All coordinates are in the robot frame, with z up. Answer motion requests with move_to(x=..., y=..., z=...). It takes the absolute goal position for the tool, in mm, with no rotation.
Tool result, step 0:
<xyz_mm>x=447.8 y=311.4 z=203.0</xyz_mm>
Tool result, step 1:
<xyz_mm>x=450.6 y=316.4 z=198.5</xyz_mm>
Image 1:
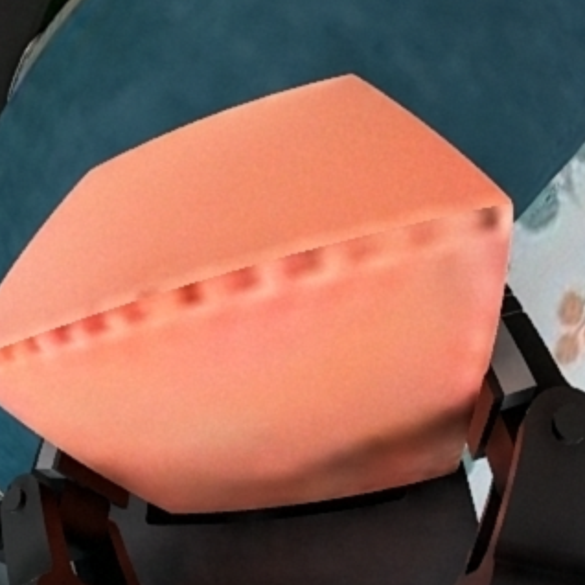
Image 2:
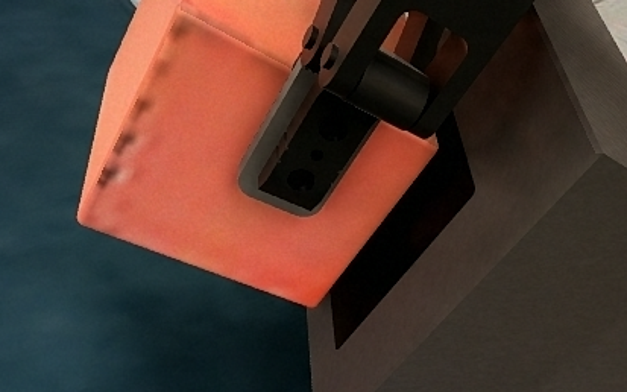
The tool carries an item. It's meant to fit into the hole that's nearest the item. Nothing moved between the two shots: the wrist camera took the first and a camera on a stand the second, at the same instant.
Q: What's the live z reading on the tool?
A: 198.5
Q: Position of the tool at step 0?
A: x=447.8 y=311.4 z=203.0
